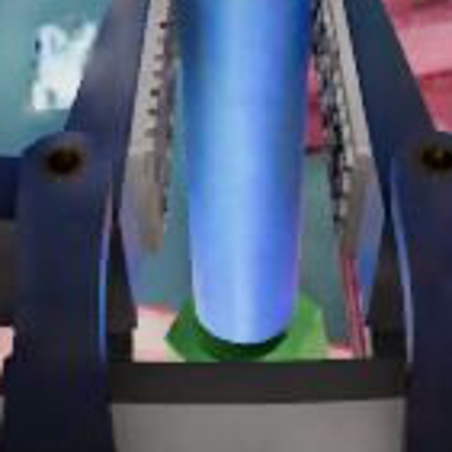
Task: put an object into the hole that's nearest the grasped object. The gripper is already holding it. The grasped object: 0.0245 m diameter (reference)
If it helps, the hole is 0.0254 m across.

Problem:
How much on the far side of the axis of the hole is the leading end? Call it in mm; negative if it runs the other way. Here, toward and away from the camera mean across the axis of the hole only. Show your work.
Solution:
Leading end at x=245, y=308, hole at x=240, y=323
Gap along the axis ≈ 8.5 mm
Pushed straight in, it lands at x=251, y=329
Its miss has a component of 8.5 px to the near side
Scale that way ≈ 3.0 px/mm
Offset = 8.5 / 3.0 = 2.8 mm
Answer: -2.8
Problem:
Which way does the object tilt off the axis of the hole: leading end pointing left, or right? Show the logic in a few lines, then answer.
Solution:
Leading end at x=245, y=308
50 mm back along its center line: x=245, y=155
If it were straight, that would be at x=205, y=157
The difference has a component of 39.0 px right
At about 4.84 px/mm, that's 39.0 / 4.84 = 8.1 mm
Its rear end leans asin(8.1 / 50) = 9° that way, so its leading end points left
Answer: Left
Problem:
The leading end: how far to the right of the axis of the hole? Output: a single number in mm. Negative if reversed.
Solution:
2.2
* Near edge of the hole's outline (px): x=251, y=361
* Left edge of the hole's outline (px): x=192, y=335
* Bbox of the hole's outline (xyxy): [191, 286, 291, 363]
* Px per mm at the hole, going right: 3.9
